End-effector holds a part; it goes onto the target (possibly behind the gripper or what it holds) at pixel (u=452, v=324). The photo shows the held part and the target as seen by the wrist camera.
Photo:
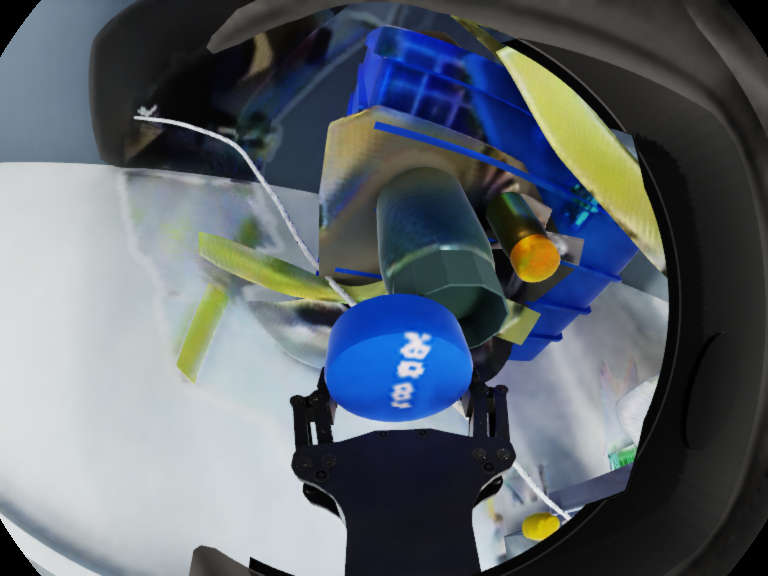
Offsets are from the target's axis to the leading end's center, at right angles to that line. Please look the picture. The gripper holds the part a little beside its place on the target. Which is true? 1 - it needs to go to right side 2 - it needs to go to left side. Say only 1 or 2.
1
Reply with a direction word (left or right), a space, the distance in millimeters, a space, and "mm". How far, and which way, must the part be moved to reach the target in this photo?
right 33.1 mm
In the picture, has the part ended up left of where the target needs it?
Yes
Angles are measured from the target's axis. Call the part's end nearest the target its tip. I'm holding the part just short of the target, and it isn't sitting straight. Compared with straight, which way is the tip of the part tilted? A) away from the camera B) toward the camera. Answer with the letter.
A
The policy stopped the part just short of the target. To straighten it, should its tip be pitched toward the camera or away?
Its tip should be pitched toward the camera.
